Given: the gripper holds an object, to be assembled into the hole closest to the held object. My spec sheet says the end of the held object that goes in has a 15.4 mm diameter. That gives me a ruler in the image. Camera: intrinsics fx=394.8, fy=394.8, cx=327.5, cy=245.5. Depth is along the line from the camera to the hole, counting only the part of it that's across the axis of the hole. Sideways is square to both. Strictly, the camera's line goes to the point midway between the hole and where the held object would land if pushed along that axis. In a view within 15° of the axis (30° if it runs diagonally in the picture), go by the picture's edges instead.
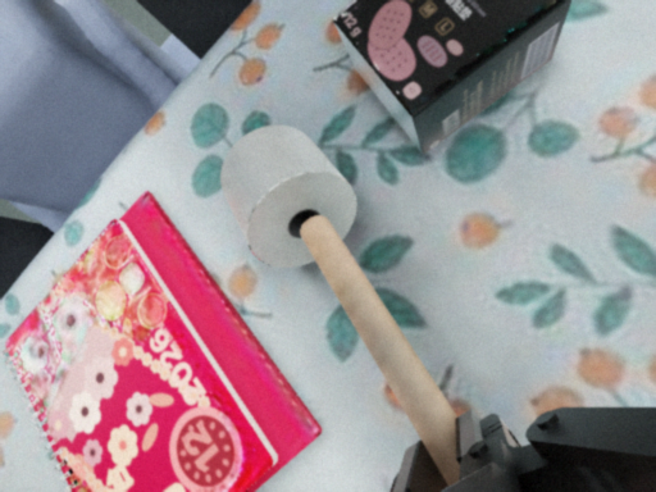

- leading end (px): [311, 222]
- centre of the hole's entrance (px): [304, 223]
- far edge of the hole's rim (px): [311, 233]
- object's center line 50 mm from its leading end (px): [363, 306]
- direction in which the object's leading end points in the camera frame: [-0.47, -0.74, 0.48]
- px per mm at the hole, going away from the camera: 1.4
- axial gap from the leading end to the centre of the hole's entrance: 7.9 mm
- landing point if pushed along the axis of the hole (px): [304, 212]
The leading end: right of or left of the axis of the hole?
right
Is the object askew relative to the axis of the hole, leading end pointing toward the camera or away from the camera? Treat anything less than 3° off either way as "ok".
toward
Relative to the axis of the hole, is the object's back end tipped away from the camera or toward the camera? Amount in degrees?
away, 12°
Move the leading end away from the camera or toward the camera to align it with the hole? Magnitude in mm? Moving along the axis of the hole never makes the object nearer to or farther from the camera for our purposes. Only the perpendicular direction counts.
away, 6.4 mm
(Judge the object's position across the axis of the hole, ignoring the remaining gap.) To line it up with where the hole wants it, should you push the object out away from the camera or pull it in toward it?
Push out
